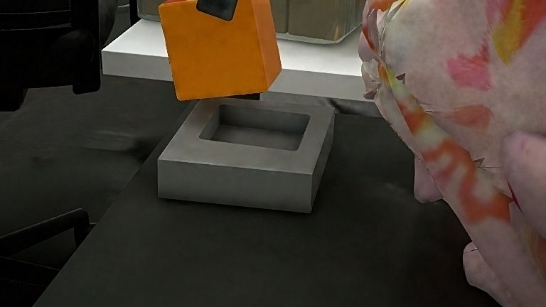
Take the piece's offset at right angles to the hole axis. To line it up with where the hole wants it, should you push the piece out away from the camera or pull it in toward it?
Pull in
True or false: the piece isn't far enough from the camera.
False
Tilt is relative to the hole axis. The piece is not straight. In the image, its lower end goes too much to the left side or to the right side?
right
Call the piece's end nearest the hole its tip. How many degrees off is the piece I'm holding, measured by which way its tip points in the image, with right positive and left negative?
11°
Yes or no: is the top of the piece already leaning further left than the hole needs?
yes
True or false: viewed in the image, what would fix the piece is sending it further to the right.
True
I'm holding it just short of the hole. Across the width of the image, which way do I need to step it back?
To the right.
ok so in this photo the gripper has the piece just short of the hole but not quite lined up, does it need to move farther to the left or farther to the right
farther to the right
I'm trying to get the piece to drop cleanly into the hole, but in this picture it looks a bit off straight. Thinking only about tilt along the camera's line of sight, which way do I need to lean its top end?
Toward the camera
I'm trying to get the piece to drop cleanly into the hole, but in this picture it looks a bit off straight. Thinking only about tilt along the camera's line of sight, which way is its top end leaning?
Away from the camera
